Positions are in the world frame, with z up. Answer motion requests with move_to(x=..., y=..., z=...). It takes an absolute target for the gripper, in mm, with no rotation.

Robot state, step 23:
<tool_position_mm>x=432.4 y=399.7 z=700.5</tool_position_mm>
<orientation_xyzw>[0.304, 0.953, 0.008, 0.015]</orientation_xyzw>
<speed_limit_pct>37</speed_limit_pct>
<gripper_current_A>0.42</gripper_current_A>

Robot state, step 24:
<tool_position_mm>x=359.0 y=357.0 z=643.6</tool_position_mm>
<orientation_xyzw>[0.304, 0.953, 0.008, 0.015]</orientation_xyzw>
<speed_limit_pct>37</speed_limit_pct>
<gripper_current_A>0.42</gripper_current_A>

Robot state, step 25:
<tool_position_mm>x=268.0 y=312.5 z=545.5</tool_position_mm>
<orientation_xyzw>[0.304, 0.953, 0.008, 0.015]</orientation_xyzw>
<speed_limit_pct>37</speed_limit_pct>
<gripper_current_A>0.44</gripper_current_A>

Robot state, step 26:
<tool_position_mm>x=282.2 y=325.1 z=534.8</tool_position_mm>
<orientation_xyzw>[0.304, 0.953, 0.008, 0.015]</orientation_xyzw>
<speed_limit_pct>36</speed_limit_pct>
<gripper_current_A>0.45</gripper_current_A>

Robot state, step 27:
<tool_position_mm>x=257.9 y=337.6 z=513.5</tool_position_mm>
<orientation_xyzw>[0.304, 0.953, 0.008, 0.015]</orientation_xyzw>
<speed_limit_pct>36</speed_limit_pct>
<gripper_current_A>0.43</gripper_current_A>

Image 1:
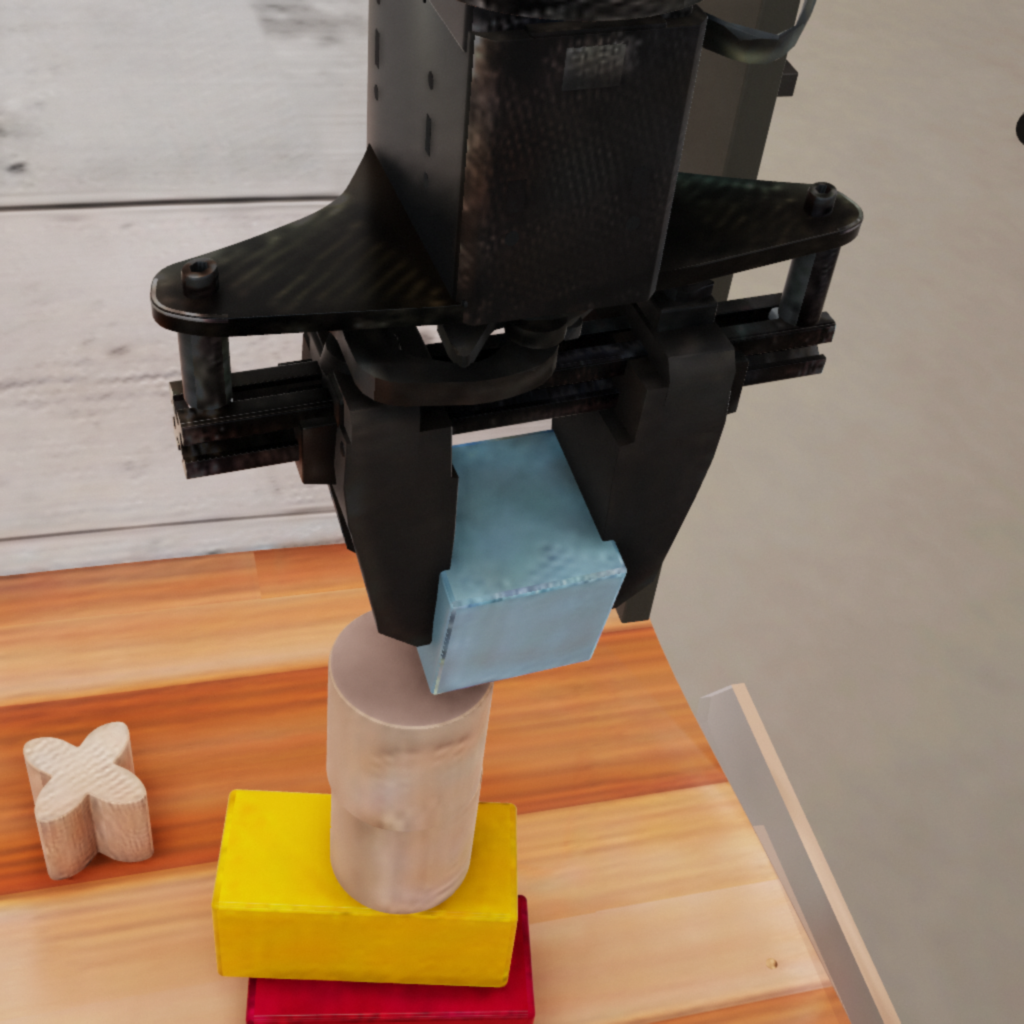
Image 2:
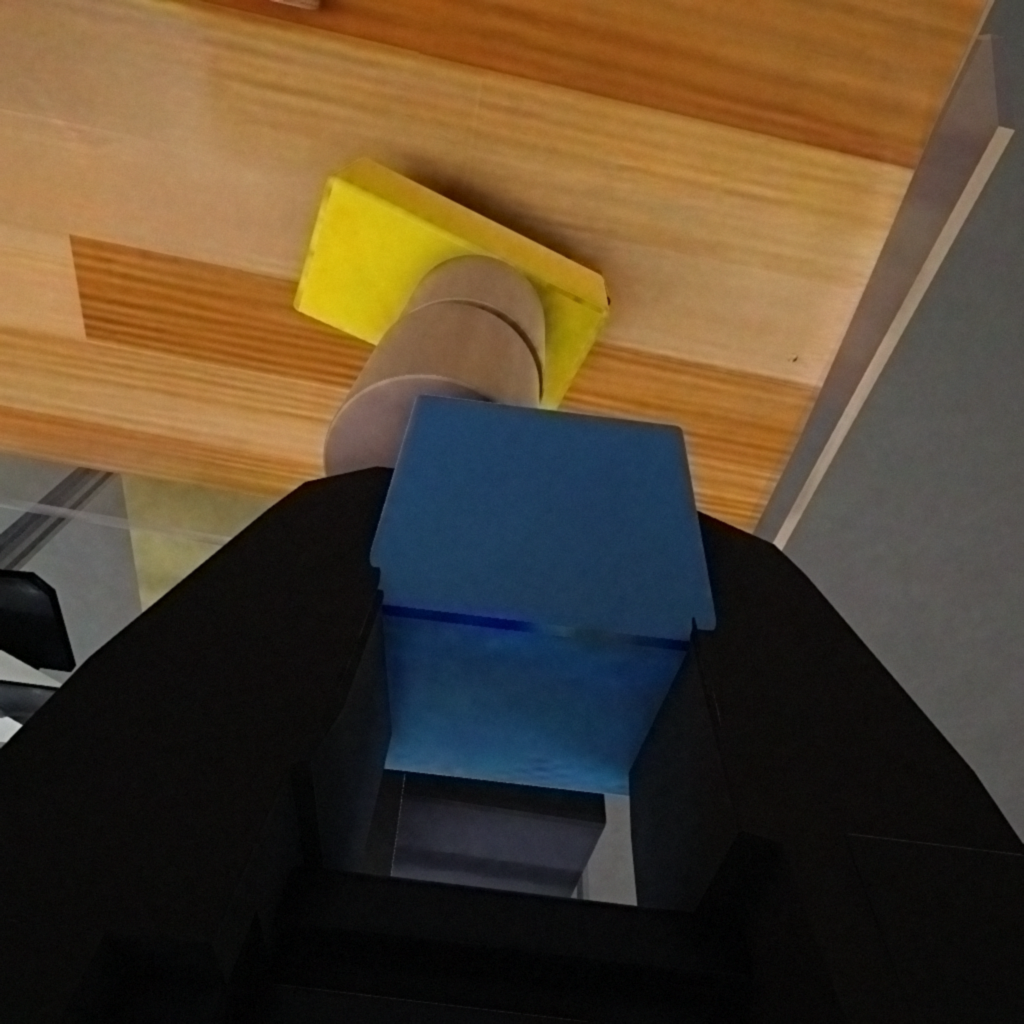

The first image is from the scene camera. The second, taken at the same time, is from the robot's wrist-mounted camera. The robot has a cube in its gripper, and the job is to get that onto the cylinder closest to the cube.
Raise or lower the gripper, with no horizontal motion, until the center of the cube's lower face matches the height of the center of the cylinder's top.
move_to(x=257.9, y=337.6, z=505.5)
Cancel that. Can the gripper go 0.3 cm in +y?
move_to(x=257.9, y=340.6, z=513.5)
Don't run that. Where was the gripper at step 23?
x=432.4 y=399.7 z=700.5
